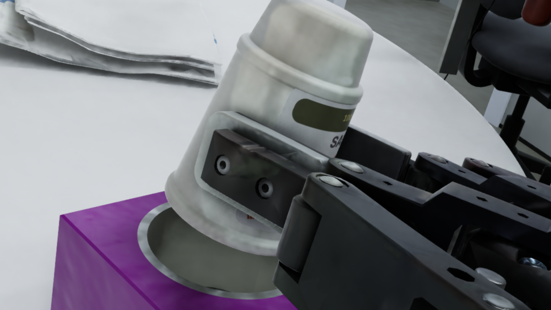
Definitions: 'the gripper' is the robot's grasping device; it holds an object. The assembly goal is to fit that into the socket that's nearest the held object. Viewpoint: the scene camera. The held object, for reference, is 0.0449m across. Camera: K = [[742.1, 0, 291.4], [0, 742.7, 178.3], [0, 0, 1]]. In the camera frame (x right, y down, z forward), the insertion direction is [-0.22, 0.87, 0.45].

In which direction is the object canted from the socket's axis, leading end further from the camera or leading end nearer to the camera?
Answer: nearer
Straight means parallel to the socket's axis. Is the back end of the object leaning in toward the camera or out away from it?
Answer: away
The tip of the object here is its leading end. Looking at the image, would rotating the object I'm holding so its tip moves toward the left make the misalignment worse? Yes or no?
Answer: Yes
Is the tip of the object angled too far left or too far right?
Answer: Too far left
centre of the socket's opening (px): (228, 243)
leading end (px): (233, 215)
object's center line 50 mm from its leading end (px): (299, 65)
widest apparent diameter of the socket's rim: 161 px
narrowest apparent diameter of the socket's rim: 87 px
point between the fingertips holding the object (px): (253, 145)
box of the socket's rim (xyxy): [147, 201, 306, 292]
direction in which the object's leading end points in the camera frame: [-0.39, 0.86, 0.32]
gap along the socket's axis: 9.7 mm
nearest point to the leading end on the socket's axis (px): (234, 216)
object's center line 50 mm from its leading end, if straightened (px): (267, 60)
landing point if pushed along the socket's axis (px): (227, 242)
